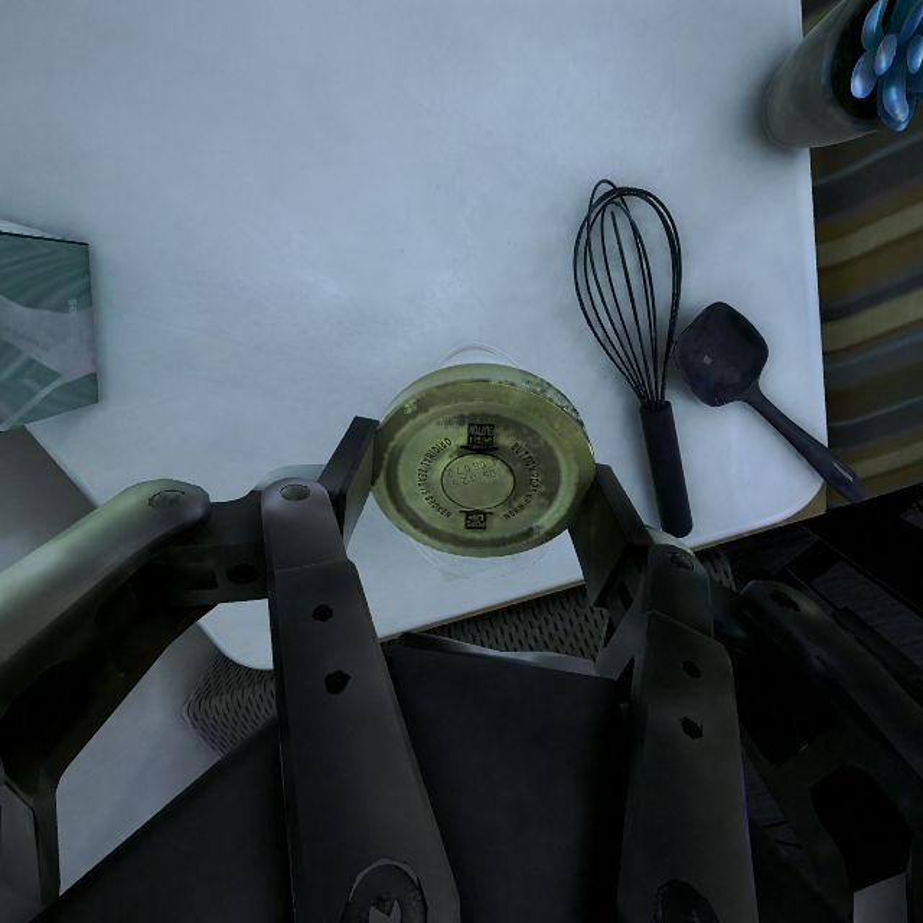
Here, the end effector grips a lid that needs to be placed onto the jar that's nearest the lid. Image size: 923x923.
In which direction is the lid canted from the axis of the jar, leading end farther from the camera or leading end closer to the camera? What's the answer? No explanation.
closer
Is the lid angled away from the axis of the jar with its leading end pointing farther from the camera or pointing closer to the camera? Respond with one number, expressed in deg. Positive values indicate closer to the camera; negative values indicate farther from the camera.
13.6
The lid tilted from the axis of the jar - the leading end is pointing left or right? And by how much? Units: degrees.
right, 2.4°
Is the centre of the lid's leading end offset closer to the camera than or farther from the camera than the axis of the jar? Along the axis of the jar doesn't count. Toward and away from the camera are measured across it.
closer
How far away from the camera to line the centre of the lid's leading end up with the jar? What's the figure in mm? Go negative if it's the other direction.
27.7
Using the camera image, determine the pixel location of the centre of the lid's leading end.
(479, 462)
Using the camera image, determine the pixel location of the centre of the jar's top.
(481, 515)
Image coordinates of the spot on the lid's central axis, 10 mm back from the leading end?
(479, 483)
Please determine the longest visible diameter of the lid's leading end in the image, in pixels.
214 px
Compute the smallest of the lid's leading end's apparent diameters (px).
172 px
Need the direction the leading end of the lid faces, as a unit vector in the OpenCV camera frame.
[0.06, -0.60, 0.80]
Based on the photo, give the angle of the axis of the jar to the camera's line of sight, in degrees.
31.0°
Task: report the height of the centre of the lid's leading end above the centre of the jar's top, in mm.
14.2 mm
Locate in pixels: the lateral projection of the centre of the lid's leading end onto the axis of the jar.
(482, 537)
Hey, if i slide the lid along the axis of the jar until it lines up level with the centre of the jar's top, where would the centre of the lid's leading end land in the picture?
(479, 446)
